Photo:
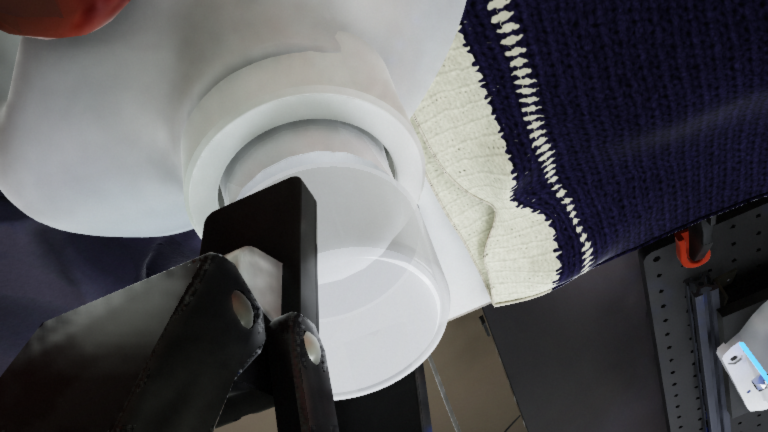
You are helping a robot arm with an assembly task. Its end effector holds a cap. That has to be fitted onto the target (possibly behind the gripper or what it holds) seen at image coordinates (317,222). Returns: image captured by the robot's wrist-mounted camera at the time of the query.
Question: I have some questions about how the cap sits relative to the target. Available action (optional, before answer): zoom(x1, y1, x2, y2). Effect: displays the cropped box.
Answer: zoom(130, 102, 460, 432)
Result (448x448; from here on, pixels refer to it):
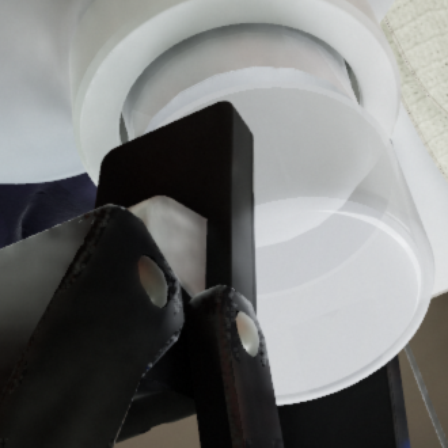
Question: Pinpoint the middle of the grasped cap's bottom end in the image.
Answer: x=262, y=198
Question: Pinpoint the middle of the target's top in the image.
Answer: x=253, y=164
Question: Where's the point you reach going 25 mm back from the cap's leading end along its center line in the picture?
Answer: x=290, y=304
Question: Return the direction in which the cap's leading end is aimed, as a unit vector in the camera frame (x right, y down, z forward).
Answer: [-0.22, -0.59, 0.77]
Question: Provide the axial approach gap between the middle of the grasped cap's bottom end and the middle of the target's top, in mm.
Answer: 8.3 mm
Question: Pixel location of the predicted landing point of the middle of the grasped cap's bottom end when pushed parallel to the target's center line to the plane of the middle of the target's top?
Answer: x=253, y=165
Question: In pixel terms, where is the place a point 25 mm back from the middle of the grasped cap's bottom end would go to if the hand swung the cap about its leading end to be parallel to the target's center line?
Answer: x=290, y=311
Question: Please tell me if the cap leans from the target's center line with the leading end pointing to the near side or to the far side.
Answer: Far side
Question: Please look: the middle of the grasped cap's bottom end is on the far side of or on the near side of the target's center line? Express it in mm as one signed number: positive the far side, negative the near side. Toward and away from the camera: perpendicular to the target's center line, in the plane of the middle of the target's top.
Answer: 0.3
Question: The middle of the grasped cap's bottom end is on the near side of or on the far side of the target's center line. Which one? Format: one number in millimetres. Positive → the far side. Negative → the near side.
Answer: 0.3
